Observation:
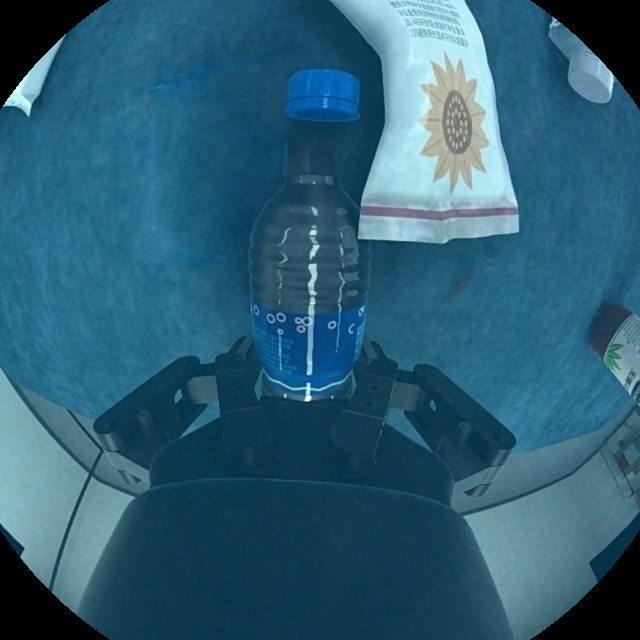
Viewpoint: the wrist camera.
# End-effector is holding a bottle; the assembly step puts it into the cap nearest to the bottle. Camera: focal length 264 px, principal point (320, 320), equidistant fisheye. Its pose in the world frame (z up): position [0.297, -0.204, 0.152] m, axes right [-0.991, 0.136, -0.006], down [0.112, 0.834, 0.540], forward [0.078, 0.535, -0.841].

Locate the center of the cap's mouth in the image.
(322, 115)
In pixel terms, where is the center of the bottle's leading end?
(314, 145)
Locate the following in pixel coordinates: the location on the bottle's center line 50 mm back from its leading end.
(310, 255)
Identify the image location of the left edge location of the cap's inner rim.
(293, 114)
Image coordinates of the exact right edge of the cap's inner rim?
(351, 117)
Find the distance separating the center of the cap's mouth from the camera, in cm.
12.7 cm
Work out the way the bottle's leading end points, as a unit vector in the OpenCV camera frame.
[0.04, -0.90, -0.44]
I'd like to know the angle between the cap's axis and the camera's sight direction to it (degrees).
78°
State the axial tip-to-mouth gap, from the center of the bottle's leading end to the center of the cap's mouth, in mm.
15 mm
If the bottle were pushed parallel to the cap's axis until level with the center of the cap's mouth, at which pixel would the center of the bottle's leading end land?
(316, 113)
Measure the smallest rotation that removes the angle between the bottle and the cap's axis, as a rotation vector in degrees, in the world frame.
[-7, 1, -1]
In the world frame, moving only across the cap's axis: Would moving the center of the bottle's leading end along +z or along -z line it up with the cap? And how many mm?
Unclear from this view: somewhere between 10 mm -z and 1 mm +z. A closer look or another angle would help.
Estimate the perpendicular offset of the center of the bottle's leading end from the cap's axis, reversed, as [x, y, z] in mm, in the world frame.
[-2.6, 0.5, -4.4]
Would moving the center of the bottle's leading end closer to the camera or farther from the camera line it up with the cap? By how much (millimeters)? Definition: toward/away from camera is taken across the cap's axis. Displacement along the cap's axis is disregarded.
Hard to tell from this view: probably between 2 mm closer and 8 mm farther. I'd look again from closer, or from another side.
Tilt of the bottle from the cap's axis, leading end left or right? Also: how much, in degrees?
left, 1°
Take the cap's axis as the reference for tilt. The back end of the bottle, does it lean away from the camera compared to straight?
No
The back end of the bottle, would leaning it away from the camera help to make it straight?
Yes
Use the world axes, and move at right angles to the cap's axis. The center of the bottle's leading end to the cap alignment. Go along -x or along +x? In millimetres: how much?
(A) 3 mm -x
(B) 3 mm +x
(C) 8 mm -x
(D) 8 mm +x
A
